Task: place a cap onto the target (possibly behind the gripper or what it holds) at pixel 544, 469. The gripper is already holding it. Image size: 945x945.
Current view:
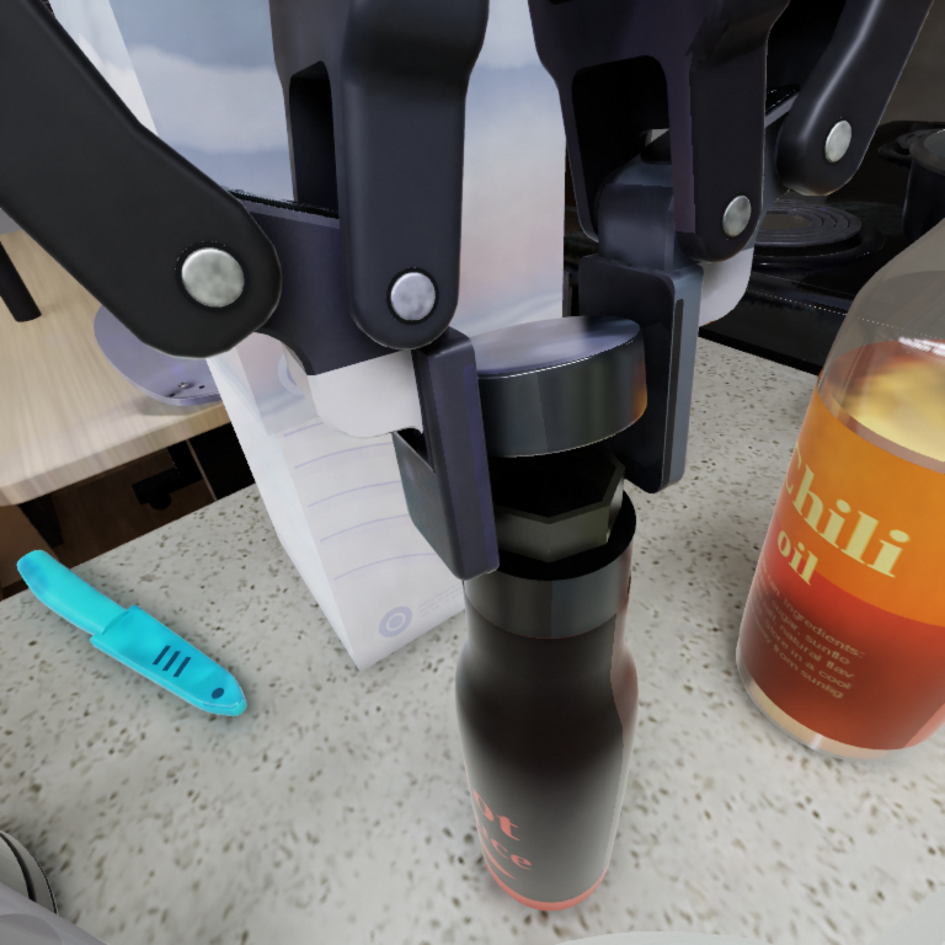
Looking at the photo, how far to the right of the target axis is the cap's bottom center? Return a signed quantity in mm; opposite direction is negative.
-0.4
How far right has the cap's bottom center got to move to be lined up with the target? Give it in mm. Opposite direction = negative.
0.4
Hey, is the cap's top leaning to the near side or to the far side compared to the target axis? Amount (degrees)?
far side, 13°
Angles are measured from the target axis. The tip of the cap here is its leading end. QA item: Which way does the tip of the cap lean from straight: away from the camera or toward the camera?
The tip leans 13° toward the camera.
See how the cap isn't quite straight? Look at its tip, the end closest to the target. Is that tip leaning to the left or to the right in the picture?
Right
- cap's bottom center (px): (541, 416)
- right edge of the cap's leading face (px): (646, 402)
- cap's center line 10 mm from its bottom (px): (533, 355)
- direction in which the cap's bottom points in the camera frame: [0.18, 0.90, 0.40]
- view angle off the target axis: 52°
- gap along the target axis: 11.0 mm
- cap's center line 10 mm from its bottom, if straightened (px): (541, 360)
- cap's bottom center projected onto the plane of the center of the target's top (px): (542, 470)
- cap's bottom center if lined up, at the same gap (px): (544, 415)
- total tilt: 15°
